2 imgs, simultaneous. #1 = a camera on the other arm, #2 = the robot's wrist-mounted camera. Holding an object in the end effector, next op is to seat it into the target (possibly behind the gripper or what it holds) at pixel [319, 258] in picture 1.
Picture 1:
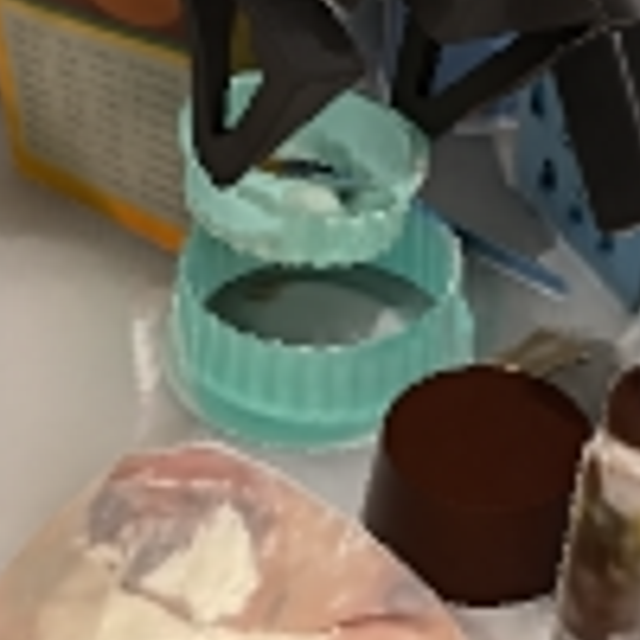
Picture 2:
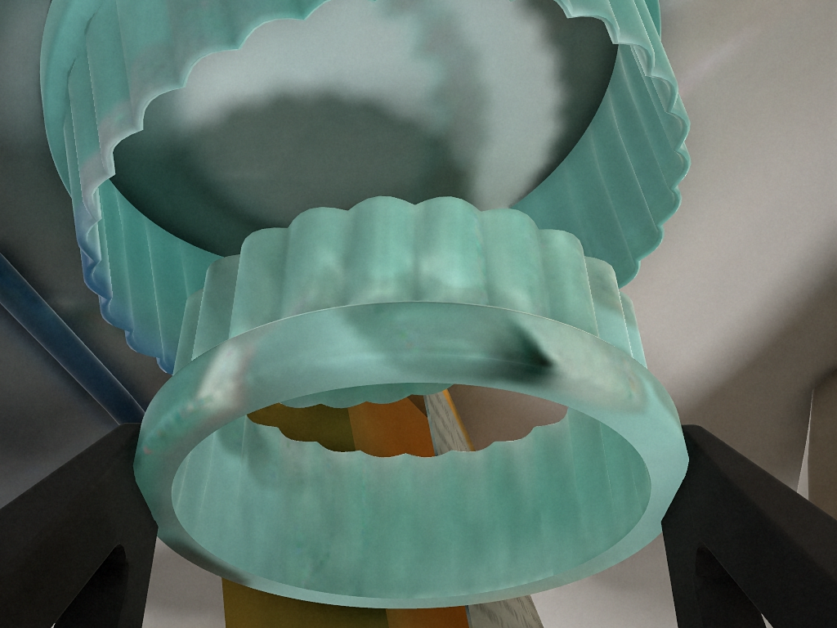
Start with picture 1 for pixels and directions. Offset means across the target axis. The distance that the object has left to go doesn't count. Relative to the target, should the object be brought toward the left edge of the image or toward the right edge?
It should be brought toward the right edge.
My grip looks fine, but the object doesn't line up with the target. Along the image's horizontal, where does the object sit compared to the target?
To the left of it.
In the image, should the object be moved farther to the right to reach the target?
Yes
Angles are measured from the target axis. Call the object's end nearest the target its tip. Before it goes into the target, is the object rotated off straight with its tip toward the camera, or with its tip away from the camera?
It's rotated with its tip toward the camera.
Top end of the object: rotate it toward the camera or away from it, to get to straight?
Toward
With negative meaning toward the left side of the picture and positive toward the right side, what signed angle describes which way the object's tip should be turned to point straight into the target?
+7.8°
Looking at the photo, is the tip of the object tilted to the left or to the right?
To the left.
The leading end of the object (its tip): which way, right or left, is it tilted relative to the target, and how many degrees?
Left, 7.8°
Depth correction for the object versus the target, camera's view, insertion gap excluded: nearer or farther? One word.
nearer
